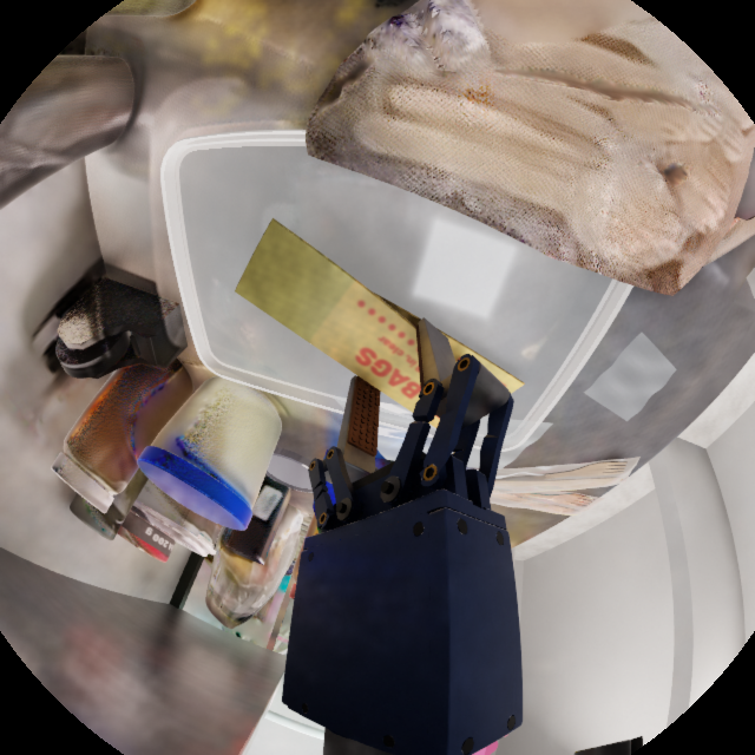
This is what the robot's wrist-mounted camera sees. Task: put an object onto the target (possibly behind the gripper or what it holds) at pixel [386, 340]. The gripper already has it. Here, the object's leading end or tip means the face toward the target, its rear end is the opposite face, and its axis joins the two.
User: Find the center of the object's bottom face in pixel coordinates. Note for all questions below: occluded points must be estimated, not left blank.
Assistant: (383, 350)
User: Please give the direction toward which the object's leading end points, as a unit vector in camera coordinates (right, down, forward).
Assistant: [0.06, -0.67, 0.74]
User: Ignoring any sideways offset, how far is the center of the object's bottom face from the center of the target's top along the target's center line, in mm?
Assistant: 14.1 mm
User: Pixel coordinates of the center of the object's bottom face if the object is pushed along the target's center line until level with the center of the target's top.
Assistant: (387, 337)
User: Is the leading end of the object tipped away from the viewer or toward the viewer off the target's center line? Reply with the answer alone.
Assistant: Away
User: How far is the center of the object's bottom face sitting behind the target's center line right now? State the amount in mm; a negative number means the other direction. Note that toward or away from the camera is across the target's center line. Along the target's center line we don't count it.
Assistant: -2.6
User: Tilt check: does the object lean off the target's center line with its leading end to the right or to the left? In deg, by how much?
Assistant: 9° left
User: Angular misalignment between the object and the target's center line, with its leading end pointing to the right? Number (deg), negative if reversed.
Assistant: -9
